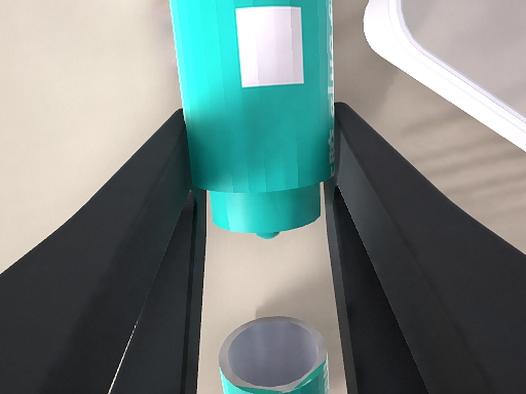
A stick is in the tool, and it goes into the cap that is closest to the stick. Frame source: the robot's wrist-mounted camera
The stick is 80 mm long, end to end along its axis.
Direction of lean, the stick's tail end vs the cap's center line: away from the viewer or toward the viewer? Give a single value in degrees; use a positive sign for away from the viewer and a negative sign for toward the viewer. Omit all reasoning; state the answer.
3
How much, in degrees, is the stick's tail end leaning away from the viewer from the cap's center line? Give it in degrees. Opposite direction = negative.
3
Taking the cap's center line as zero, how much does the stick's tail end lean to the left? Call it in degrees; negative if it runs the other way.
-2
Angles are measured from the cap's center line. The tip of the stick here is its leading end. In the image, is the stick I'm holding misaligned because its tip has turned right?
No
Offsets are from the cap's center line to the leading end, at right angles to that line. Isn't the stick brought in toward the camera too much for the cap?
Yes
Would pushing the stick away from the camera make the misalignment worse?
No
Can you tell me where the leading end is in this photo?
(268, 238)
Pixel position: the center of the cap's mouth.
(272, 350)
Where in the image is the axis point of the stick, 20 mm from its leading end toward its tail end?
(260, 129)
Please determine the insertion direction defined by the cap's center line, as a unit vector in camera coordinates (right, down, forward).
[0.10, 0.95, 0.31]
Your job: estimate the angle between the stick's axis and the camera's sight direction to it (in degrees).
68
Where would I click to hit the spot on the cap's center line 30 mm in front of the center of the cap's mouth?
(259, 232)
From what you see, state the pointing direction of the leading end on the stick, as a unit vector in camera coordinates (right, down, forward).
[0.07, 0.96, 0.27]
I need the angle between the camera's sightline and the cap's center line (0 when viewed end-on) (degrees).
49
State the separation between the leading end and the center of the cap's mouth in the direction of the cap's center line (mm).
31.8
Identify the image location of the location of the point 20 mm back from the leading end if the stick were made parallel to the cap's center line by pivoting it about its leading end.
(257, 130)
